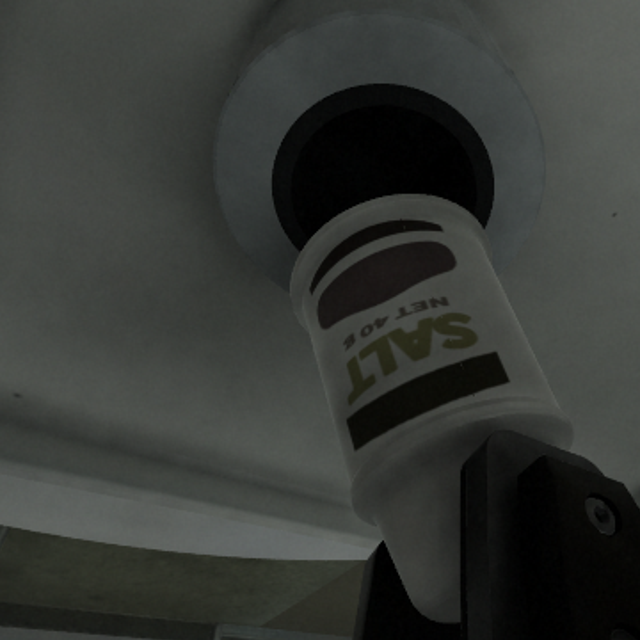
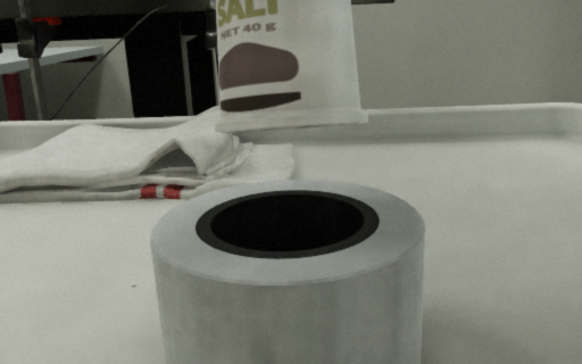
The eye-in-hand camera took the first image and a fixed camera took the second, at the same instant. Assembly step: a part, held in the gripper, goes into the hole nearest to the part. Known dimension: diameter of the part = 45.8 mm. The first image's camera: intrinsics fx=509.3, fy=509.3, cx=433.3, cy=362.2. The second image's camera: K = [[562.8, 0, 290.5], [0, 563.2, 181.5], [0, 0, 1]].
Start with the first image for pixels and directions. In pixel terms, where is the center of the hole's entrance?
[385, 201]

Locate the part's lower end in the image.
[393, 280]

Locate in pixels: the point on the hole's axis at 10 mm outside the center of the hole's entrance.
[387, 223]

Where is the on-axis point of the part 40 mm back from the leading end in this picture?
[449, 430]

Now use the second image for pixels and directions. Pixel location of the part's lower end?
[291, 128]

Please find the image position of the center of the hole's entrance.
[287, 219]

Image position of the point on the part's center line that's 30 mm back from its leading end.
[284, 26]

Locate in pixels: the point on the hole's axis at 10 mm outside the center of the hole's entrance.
[285, 188]

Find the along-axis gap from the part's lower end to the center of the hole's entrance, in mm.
28 mm

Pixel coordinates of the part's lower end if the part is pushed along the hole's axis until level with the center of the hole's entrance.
[295, 216]

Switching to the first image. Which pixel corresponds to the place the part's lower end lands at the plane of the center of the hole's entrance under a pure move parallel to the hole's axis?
[388, 213]

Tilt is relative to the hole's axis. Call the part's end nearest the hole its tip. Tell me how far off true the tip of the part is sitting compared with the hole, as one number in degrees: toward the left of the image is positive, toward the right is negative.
12°

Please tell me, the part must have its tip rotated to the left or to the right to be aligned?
To the right.

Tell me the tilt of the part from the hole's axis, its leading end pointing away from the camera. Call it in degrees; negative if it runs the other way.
-6

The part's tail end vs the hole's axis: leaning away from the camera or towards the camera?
away

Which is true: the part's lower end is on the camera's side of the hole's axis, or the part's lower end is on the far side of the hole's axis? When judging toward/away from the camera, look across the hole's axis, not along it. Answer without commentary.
far side

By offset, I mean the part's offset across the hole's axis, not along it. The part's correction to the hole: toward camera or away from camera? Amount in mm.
Toward camera, 3 mm.
